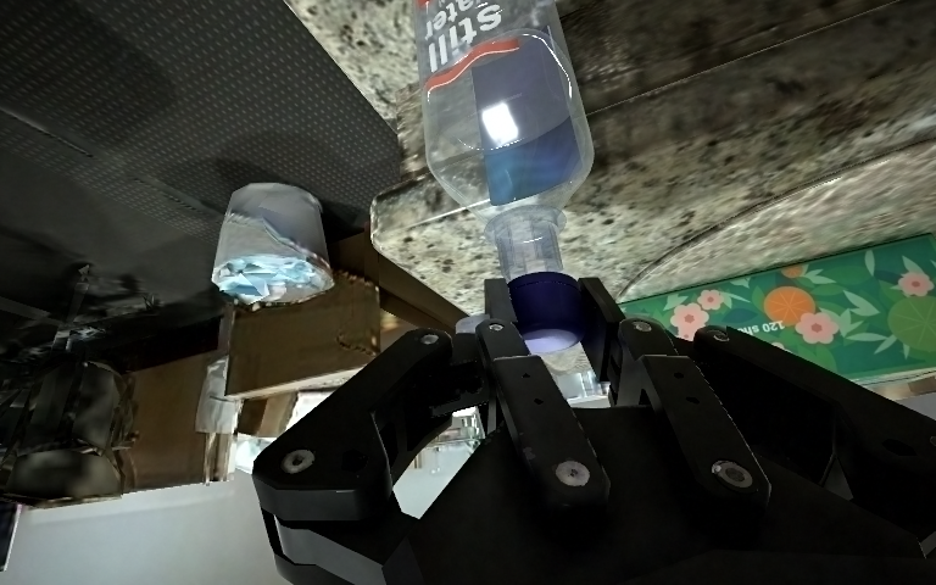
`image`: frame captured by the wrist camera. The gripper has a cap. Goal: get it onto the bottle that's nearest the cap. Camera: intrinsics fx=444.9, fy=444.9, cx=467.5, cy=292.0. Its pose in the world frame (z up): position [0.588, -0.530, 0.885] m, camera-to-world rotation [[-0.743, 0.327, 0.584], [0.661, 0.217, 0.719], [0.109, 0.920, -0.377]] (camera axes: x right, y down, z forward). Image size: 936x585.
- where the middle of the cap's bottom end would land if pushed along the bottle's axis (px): (537, 274)
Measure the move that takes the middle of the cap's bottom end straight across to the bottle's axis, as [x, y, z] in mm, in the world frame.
[0.1, -3.1, 0.0]
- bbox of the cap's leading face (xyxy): [502, 271, 579, 308]
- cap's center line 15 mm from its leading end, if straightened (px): (547, 328)
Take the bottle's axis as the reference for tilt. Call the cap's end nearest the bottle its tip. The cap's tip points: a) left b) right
b
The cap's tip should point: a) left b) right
a
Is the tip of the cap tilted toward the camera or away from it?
away
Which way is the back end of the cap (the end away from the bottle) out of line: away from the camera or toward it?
Toward it
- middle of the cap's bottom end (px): (540, 291)
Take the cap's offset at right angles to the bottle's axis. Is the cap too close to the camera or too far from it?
Too far
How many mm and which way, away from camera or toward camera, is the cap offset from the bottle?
3 mm away from the camera.
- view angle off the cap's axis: 61.8 deg
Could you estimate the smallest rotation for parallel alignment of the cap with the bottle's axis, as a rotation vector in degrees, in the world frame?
[-8, 0, 0]
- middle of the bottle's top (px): (532, 272)
